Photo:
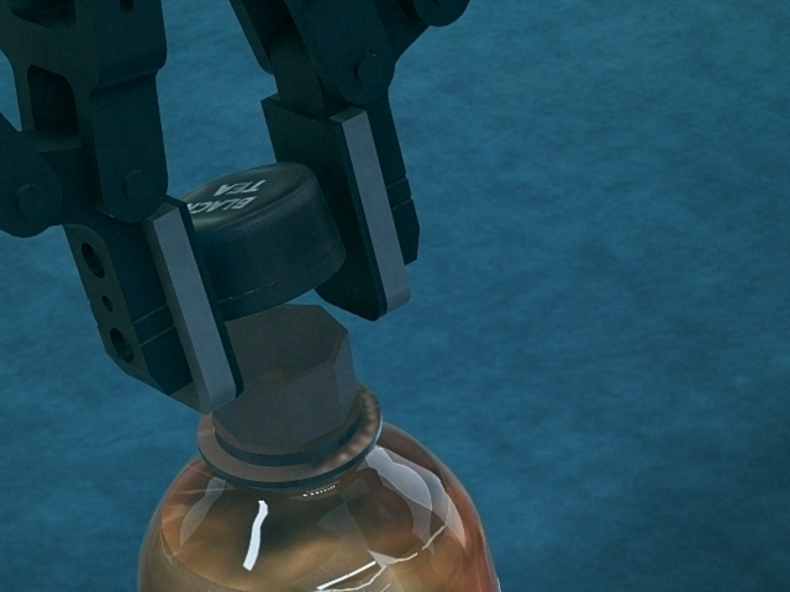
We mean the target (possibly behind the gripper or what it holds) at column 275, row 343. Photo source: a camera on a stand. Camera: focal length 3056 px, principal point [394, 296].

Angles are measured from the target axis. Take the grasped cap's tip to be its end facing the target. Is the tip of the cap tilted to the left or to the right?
The tip is tilted to the right.
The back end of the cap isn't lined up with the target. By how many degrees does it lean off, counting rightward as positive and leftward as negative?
-11°
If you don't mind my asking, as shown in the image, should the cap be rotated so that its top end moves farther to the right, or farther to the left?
Its top end should move 11° farther to the right.
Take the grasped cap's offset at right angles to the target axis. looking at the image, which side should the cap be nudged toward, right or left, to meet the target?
right
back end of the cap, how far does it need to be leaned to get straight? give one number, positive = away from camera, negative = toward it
-17°
